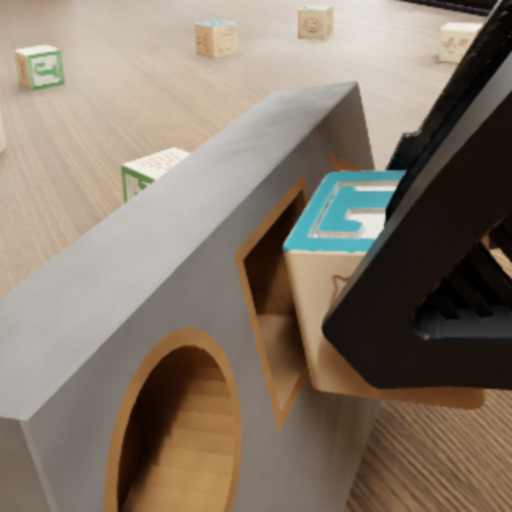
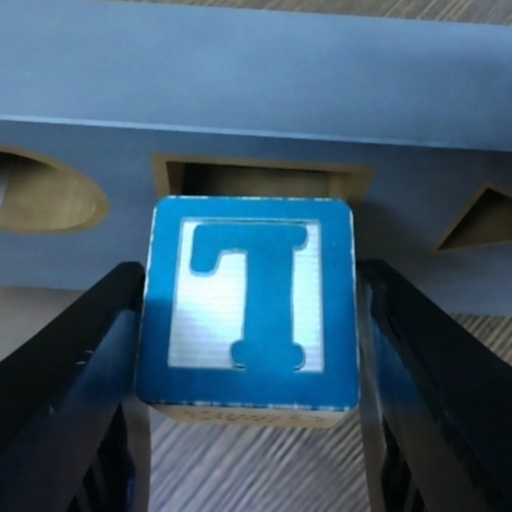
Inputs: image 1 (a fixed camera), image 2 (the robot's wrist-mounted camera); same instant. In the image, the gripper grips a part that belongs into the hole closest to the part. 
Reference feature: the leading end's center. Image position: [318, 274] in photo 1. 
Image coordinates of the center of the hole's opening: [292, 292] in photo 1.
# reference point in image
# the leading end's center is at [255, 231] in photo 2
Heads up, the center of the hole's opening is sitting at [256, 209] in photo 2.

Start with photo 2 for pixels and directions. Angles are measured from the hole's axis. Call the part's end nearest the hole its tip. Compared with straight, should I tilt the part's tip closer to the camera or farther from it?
Farther from the camera.
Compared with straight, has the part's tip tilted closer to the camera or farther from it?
Closer to the camera.
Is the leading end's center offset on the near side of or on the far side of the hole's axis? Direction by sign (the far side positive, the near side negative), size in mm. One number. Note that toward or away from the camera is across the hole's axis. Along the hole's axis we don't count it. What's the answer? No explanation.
-4.1
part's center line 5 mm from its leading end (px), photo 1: [343, 275]
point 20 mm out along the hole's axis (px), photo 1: [391, 294]
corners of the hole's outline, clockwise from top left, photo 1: [302, 188], [330, 317], [280, 412], [242, 260]
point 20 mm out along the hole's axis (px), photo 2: [251, 314]
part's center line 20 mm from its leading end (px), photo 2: [251, 348]
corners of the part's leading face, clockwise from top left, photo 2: [157, 194], [349, 197], [332, 260], [182, 257]
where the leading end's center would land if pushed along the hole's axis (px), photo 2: [256, 199]
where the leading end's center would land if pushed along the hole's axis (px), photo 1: [287, 274]
